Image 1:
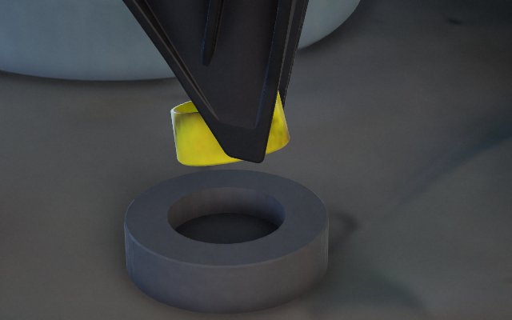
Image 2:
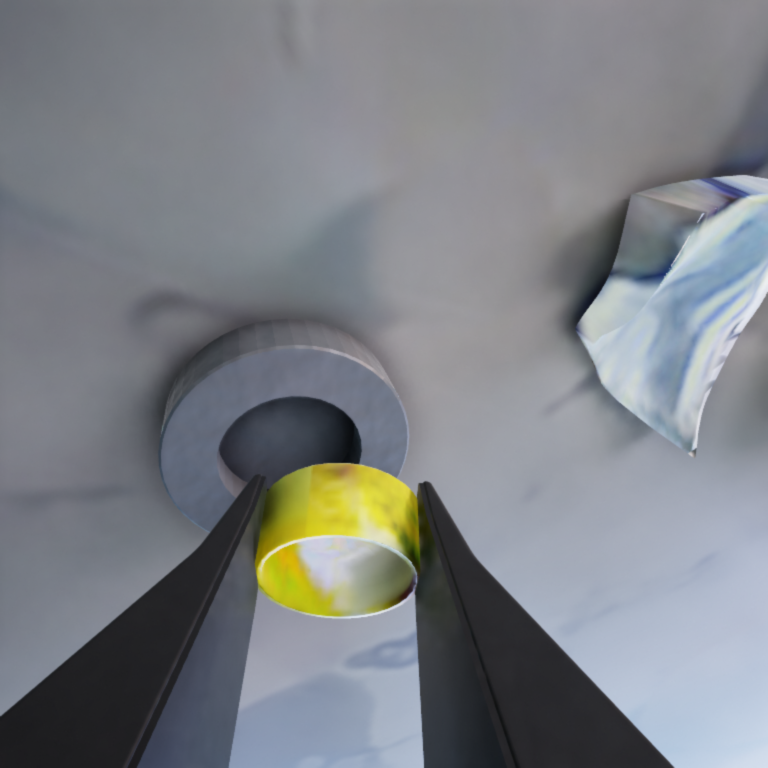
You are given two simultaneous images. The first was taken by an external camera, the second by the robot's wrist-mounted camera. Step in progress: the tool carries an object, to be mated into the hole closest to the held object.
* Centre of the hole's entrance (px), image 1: (226, 214)
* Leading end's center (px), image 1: (234, 151)
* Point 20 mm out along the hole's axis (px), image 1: (225, 163)
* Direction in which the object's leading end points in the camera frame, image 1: [0.18, 0.96, 0.19]
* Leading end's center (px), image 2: (342, 511)
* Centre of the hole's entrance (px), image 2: (291, 457)
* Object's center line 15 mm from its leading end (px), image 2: (338, 568)
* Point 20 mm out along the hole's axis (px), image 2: (300, 504)
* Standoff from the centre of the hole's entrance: 29.4 mm
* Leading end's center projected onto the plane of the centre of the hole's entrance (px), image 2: (323, 442)
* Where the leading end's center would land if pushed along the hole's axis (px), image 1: (235, 227)
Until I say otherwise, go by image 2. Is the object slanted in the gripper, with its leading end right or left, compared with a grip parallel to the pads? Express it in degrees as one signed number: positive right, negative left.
+1
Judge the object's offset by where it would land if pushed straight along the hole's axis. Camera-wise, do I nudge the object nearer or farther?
farther
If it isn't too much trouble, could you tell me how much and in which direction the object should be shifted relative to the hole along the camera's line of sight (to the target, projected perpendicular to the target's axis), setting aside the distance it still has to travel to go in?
2.9 mm away from the camera
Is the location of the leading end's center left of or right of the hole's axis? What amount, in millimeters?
Right, 9.8 mm
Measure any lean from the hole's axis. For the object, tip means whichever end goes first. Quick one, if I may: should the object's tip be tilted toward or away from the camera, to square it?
Away
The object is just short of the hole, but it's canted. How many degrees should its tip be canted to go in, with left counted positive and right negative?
+15°
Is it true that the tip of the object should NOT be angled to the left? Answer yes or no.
no
